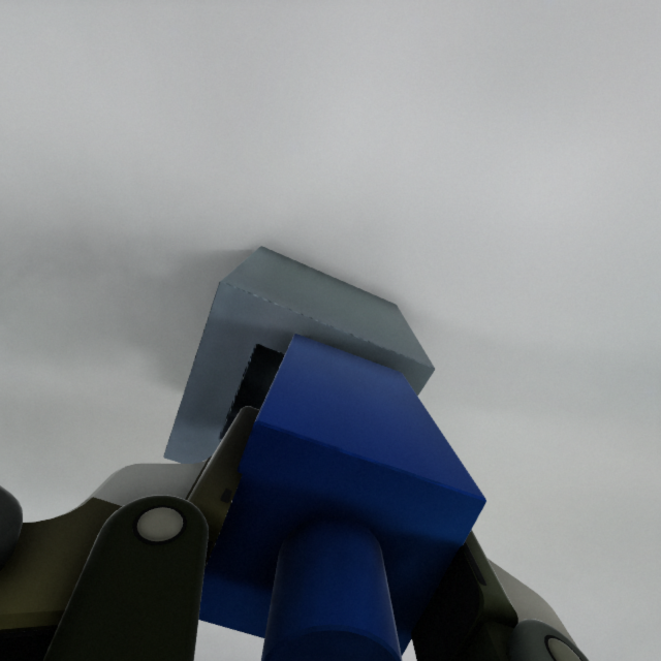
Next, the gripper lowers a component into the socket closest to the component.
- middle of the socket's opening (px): (293, 414)
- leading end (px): (328, 403)
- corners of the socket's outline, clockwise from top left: (255, 343), (373, 388), (324, 473), (218, 439)
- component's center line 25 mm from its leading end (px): (329, 436)
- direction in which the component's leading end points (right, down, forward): [-0.01, -0.21, 0.98]
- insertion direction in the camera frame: [-0.01, -0.39, 0.92]
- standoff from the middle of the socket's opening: 7.5 mm
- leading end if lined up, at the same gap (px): (291, 426)
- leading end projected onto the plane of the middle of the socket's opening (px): (328, 393)
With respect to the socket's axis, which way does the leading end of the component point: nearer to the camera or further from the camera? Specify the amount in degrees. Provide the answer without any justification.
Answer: 11.2° further
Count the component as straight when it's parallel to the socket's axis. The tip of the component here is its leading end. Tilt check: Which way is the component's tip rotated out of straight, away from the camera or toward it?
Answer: The tip is rotated 11.2° away from the camera.
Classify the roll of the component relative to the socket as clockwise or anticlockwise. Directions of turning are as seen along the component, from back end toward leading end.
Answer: anticlockwise
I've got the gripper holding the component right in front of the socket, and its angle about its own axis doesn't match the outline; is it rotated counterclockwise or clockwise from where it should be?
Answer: It's rotated 2.8° counterclockwise from where it should be.
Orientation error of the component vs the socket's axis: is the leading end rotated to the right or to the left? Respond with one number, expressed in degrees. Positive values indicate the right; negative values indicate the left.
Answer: 1.0
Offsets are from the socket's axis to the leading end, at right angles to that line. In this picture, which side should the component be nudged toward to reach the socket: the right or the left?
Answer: It should be nudged toward the left.
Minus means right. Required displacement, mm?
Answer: 14.1 mm
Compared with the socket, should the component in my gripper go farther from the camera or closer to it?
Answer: It should go farther from the camera.
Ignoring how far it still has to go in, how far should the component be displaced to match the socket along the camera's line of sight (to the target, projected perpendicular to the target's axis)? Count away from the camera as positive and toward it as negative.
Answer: +12.0 mm
